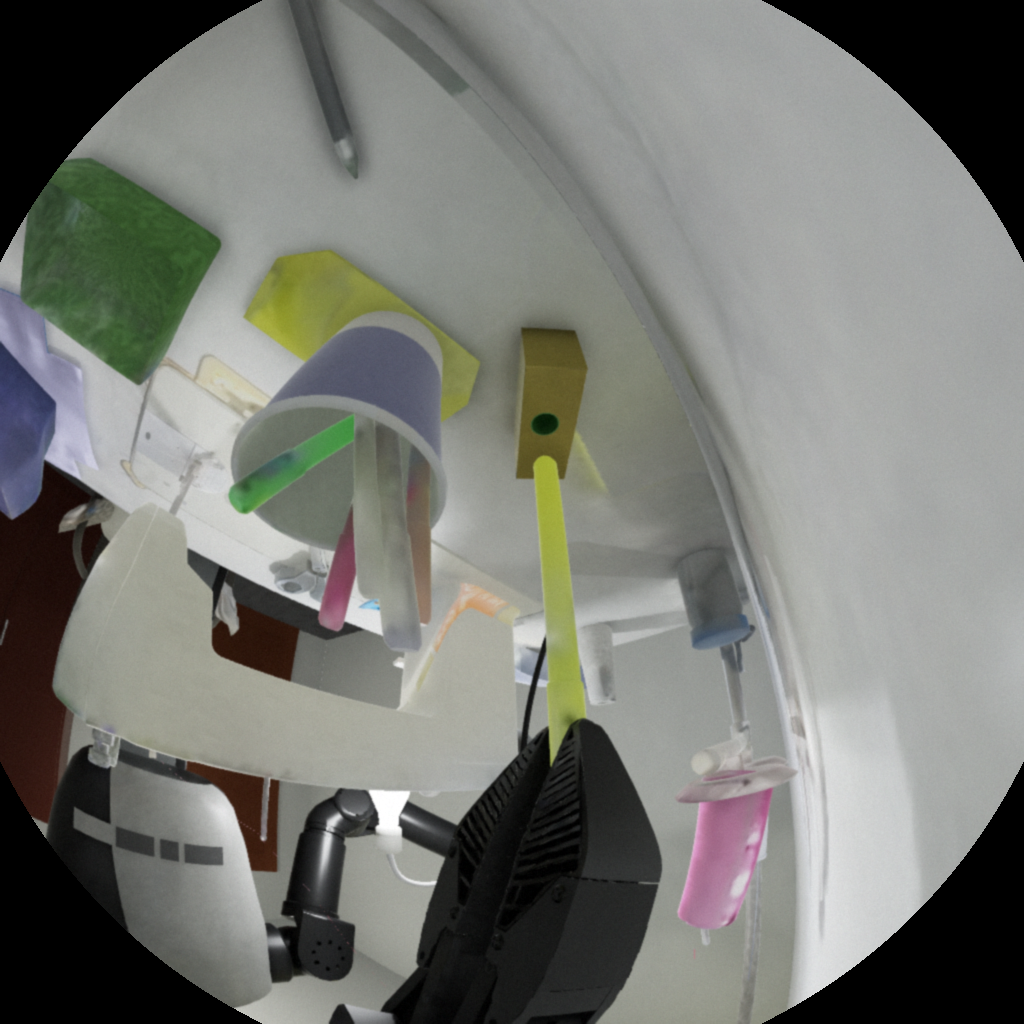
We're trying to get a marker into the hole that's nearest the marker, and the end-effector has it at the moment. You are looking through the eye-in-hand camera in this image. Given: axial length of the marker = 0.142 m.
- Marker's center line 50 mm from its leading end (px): (553, 552)
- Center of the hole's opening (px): (545, 424)
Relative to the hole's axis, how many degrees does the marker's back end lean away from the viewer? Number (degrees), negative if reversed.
-1
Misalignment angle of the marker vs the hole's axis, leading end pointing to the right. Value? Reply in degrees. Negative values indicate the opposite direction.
0
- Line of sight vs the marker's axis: 46°
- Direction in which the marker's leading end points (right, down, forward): [-0.02, -0.80, 0.60]
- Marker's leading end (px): (544, 461)
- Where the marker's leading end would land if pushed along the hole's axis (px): (540, 431)
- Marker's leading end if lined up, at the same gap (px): (548, 454)
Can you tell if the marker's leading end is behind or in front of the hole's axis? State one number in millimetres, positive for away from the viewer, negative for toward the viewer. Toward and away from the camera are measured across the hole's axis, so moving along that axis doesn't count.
+4.2
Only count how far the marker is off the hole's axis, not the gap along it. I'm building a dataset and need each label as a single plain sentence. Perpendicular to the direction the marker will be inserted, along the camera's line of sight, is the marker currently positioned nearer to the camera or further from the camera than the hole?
It is positioned further from the camera.
